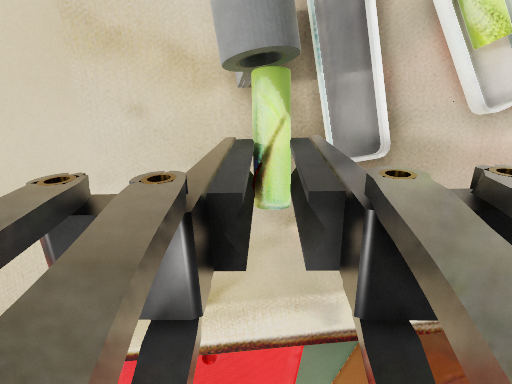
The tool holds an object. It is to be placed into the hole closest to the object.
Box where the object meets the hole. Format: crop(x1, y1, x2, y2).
crop(190, 10, 400, 220)
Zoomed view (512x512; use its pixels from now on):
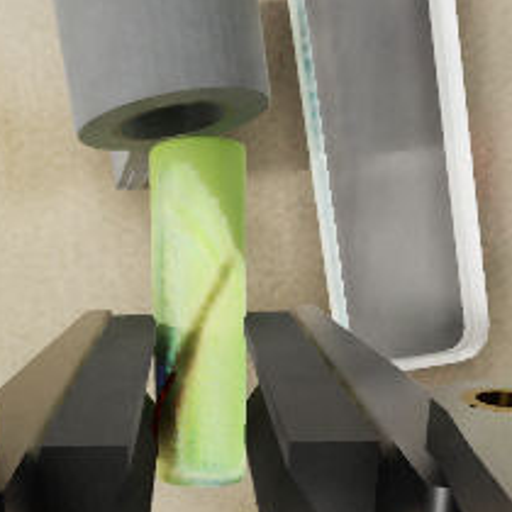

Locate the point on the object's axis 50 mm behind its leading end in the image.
(201, 467)

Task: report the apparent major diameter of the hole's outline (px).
109 px

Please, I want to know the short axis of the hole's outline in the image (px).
29 px

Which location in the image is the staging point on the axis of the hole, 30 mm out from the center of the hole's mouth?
(204, 326)

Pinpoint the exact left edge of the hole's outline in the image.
(119, 132)

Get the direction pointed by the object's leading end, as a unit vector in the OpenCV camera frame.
[-0.02, -0.99, -0.15]

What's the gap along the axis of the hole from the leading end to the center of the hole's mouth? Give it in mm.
3.0 mm

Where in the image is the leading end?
(197, 147)

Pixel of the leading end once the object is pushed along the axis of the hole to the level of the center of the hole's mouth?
(194, 126)

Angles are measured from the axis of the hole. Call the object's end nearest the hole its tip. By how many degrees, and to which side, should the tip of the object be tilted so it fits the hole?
8° to the left

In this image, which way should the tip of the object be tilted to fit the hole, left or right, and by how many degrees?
Left, 8 degrees

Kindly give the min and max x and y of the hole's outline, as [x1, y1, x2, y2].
[119, 103, 226, 139]

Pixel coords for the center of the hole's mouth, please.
(173, 122)

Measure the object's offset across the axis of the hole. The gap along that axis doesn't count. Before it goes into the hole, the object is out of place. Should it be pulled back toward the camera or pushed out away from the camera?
Pulled back

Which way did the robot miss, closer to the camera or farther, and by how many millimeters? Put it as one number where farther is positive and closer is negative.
+4.8 mm

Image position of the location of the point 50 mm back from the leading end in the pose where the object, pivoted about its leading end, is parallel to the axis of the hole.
(244, 462)

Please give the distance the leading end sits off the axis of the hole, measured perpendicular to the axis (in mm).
5.7 mm
